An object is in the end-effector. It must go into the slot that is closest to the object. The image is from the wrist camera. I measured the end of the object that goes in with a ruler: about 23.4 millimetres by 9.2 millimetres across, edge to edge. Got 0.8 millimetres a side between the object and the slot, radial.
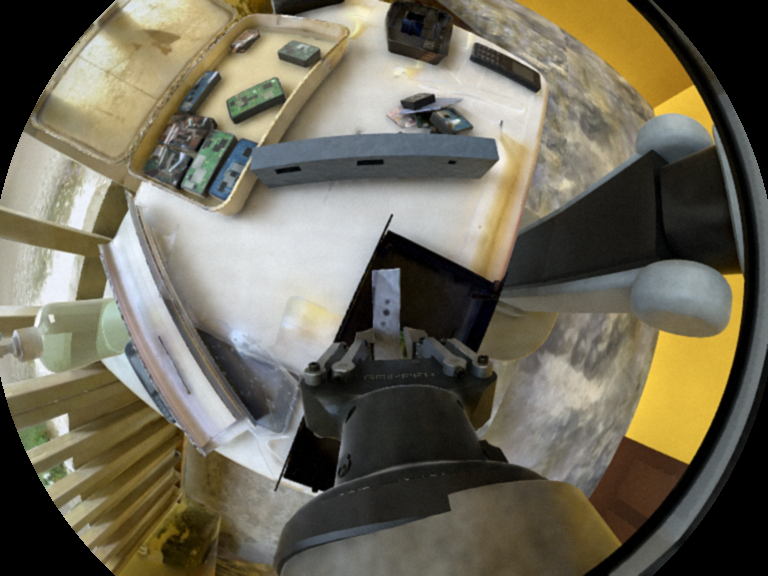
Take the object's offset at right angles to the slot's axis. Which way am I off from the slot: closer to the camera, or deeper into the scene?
Closer to the camera.
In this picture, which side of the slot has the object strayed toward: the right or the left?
It has strayed toward the right.
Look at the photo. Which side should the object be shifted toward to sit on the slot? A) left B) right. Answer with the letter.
A
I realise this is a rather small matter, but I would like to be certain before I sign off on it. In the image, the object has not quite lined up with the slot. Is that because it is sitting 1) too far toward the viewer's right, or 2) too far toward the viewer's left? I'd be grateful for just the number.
1
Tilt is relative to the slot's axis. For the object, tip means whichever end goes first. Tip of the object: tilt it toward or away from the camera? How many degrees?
Away, 5.8°
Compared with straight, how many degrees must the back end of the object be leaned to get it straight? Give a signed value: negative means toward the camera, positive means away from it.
-5.8°
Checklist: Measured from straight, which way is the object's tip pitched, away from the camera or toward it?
The tip is pitched 5.8° toward the camera.
